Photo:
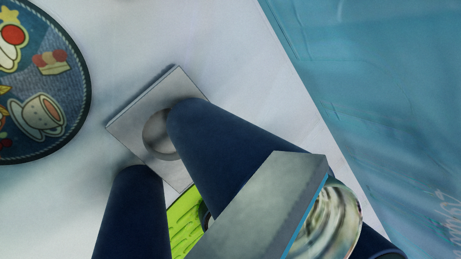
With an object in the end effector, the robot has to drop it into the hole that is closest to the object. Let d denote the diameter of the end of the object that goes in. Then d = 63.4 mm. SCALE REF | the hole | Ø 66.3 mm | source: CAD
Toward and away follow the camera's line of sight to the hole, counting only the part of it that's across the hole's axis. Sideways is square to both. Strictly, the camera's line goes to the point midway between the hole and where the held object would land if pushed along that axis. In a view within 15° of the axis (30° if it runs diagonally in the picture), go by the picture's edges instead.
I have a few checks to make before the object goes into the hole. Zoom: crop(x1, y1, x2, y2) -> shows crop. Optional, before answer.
crop(90, 20, 270, 200)
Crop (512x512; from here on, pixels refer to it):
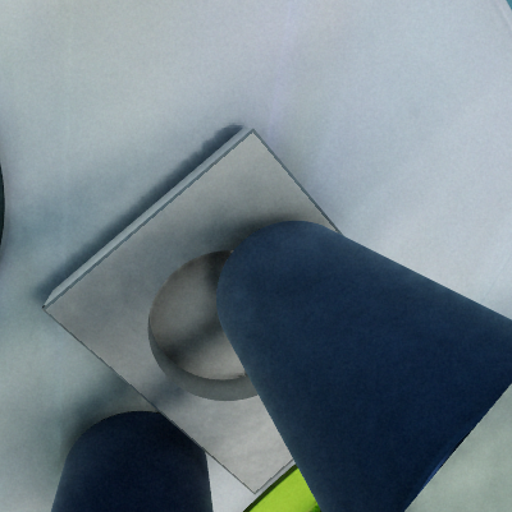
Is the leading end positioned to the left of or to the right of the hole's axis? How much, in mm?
Right, 29 mm
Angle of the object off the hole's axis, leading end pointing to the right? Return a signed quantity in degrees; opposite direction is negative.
-3.9
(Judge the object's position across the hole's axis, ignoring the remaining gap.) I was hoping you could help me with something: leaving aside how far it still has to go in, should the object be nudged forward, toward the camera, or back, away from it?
back
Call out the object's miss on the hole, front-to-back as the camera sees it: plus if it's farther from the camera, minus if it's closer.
-4 mm
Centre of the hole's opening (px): (231, 327)
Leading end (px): (293, 295)
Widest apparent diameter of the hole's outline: 162 px
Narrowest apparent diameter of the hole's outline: 149 px
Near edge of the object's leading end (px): (261, 227)
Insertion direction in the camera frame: [-0.31, -0.27, 0.91]
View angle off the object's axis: 19.3 degrees
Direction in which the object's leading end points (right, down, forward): [-0.38, -0.25, 0.89]
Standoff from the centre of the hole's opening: 7 mm
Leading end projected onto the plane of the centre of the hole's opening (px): (290, 291)
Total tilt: 4.1 degrees
